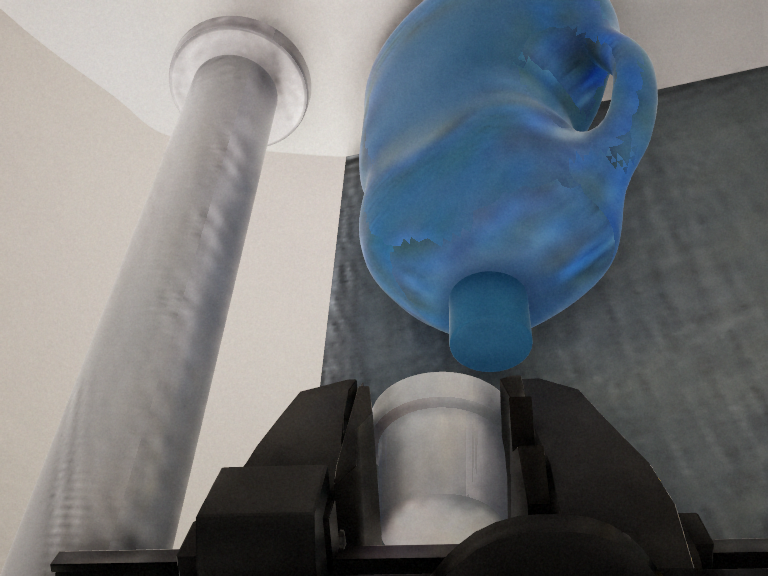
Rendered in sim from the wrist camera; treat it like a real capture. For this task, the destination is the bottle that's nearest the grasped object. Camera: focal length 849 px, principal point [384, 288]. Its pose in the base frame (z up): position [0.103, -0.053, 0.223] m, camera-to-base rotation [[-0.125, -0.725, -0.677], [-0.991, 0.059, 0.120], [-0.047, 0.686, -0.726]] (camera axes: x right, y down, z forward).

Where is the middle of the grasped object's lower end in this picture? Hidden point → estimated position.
[442, 421]

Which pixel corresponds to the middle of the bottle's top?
[490, 346]

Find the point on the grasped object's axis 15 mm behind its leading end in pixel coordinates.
[442, 490]

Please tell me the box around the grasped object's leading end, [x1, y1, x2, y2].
[370, 369, 515, 467]

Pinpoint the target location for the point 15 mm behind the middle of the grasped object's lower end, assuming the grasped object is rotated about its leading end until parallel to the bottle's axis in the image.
[442, 494]

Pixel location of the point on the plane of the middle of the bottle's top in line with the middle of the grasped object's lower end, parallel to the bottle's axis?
[442, 355]

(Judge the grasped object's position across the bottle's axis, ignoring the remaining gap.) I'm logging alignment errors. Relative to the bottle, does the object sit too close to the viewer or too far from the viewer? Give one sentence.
It sits too far from the viewer.

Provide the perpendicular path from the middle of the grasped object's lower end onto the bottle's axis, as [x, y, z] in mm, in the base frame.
[2.0, -9.3, 0.0]

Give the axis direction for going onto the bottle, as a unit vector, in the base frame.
[0.00, 0.00, -1.00]

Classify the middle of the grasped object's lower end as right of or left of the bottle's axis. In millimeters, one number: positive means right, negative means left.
-9

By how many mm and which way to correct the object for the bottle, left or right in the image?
9 mm right

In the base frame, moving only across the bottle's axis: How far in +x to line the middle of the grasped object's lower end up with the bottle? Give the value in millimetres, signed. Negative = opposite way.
2

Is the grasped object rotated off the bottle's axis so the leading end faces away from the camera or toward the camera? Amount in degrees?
4° away
